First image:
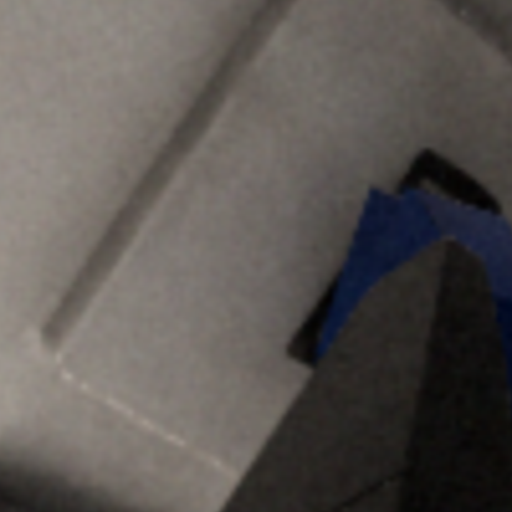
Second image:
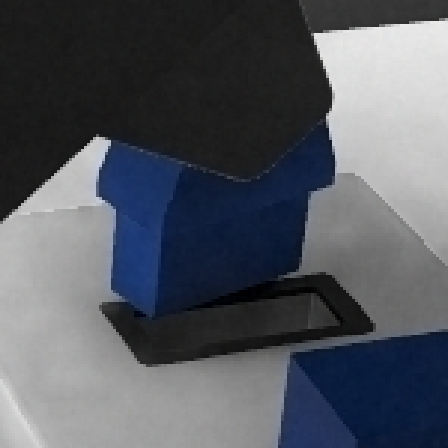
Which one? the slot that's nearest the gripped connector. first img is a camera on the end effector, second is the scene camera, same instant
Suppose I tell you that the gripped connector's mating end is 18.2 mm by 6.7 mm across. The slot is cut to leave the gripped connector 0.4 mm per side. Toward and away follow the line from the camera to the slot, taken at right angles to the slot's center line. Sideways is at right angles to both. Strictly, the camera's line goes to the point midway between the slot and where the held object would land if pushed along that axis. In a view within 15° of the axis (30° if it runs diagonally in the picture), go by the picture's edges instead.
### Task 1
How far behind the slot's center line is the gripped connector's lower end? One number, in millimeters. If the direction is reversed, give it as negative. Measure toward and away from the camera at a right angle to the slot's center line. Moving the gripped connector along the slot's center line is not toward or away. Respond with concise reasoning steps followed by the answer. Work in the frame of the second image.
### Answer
The second image: leading end at (206, 278), slot at (239, 317)
The first image: leading end at (371, 284), slot at (398, 276)
Let g be the gap along the axis, d the offset away from the second image's camera, and s the offset to the right in the second image
s ≈ -3.6 mm
In the second image it looks 3.3 mm out along the axis: 0.86 g + 0.52 d + 0.01 s = 3.3
In the first image it looks -1.9 mm out along the axis: 0.49 g - 0.75 d + 0.45 s = -1.9
Solving: g = 2.6 mm, d = 2.1 mm
Answer: 2.1

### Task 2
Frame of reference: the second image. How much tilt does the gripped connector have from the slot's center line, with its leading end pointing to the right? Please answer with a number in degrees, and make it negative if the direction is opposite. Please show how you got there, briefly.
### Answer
Leading end at (206, 278)
10 mm back along its center line: (216, 185)
If it were straight, that would be at (215, 185)
The difference has a component of 1.3 px to the right
At about 10.78 px/mm, that's 1.3 / 10.78 = 0.1 mm
Its tail end leans asin(0.1 / 10) = 1° that way, so its leading end points to the left
Answer: -1

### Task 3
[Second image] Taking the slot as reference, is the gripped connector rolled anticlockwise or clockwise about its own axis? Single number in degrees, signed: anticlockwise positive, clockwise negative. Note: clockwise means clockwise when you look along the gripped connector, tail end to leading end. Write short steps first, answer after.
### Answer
Across its leading end, its midline runs from (131, 303) to (277, 254)
Matched to the slot, that would run from (116, 289) to (292, 267)
So it's rolled about 17° anticlockwise
Answer: 17
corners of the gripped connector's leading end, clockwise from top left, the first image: (370, 185), (430, 204), (371, 380), (311, 366)
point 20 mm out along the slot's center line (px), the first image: (494, 331)
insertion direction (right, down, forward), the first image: [-0.40, -0.29, 0.87]
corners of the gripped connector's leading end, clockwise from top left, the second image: (109, 287), (254, 240), (300, 269), (154, 319)
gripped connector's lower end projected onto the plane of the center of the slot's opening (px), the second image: (203, 302)
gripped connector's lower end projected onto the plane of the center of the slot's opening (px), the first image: (359, 278)

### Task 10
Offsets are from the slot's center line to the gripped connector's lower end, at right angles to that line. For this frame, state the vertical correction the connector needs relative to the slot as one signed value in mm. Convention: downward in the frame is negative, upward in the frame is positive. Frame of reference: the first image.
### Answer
+2.0 mm
